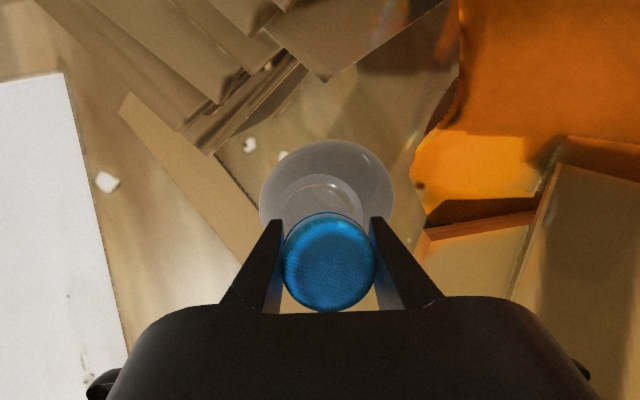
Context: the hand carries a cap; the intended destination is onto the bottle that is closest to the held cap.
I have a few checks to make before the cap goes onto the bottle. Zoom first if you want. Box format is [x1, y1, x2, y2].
[240, 140, 470, 370]
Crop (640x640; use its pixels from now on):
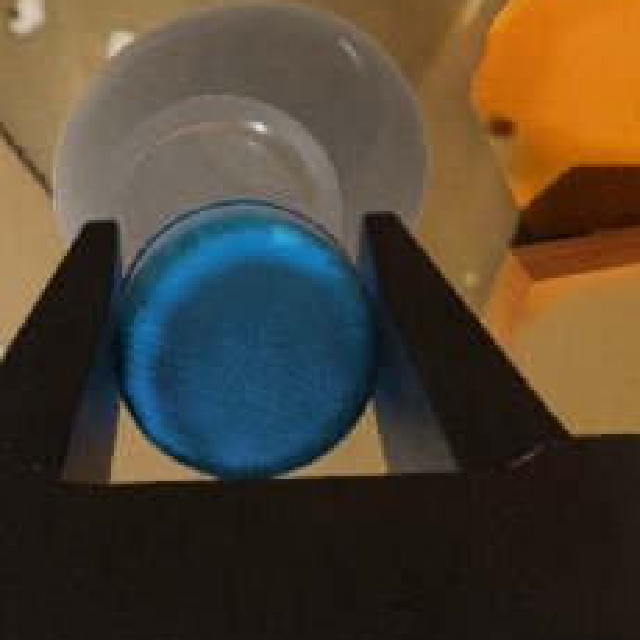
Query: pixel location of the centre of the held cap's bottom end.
[242, 323]
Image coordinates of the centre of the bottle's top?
[208, 230]
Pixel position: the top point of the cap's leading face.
[241, 197]
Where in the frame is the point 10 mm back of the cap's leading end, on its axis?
[246, 340]
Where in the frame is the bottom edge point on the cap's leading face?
[242, 447]
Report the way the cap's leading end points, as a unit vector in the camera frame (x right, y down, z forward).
[-0.04, -0.07, 1.00]
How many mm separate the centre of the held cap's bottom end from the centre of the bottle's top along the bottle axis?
Can't tell exactly from nearly end-on: about 0 to 17 mm. A look from the side would help.
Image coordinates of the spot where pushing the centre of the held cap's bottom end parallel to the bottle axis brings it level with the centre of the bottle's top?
[243, 314]
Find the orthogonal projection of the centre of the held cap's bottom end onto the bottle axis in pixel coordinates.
[206, 237]
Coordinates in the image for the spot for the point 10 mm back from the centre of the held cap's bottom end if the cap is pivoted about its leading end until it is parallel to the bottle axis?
[238, 348]
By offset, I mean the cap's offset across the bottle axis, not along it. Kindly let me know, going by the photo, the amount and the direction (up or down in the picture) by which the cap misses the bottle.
Down, 11 mm
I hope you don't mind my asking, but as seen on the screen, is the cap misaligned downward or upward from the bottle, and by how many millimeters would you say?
Downward, 11 mm
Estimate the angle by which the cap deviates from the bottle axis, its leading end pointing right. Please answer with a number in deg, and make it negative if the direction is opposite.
-5
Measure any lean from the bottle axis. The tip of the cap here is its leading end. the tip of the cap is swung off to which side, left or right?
left
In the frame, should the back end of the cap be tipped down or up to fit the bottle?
down
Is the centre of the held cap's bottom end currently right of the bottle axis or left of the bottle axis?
right
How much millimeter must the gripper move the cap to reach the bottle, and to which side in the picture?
5 mm to the left
